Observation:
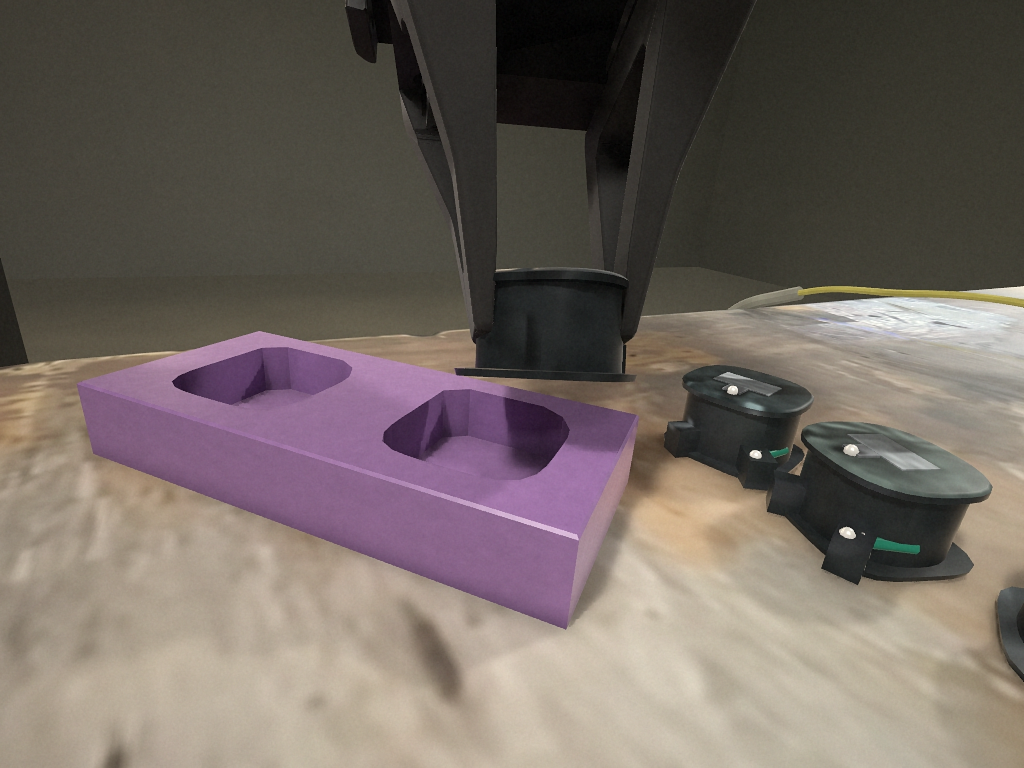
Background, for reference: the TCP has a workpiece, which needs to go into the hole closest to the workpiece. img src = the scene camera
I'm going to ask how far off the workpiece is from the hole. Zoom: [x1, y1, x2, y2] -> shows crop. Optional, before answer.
[280, 170, 740, 630]
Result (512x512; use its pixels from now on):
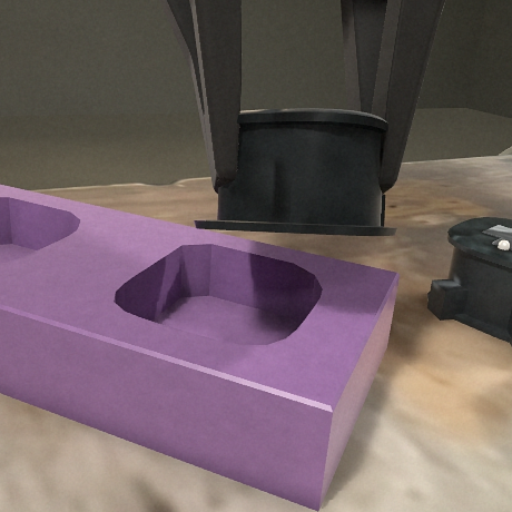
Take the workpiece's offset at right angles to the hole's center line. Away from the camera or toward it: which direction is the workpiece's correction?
Toward the camera.
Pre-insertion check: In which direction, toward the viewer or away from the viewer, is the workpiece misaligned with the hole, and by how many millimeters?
Away from the viewer, 1 mm
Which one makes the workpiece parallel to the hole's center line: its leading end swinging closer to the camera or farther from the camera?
farther
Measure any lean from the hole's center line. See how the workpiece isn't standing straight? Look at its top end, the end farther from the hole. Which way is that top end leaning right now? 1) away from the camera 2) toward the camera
1
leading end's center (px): x=300, y=231
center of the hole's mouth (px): x=226, y=287
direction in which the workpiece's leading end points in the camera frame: [-0.04, 1.00, 0.03]
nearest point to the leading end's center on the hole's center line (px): x=229, y=228
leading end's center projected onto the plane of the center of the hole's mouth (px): x=294, y=290
